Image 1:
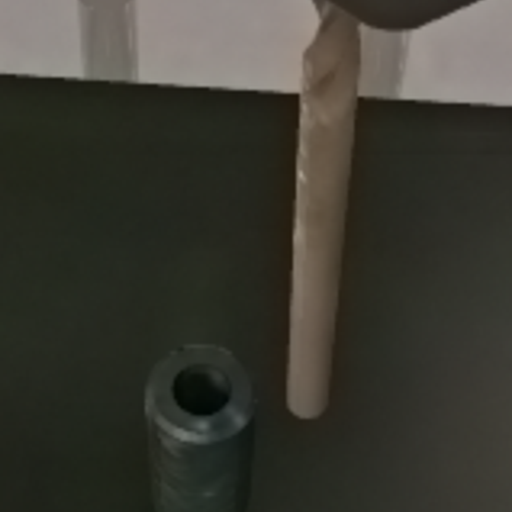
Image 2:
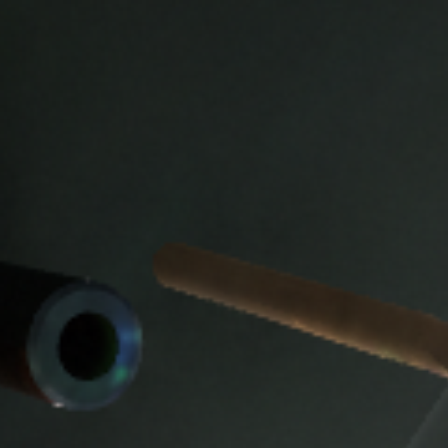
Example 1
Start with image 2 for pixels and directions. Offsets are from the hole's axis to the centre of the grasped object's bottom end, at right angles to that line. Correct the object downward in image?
Yes

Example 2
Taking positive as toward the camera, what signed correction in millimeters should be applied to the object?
+4 mm

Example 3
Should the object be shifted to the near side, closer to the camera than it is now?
Yes

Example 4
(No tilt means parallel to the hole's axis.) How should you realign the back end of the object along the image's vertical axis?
Tilt it up

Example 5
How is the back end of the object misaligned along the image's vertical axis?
Tilted down
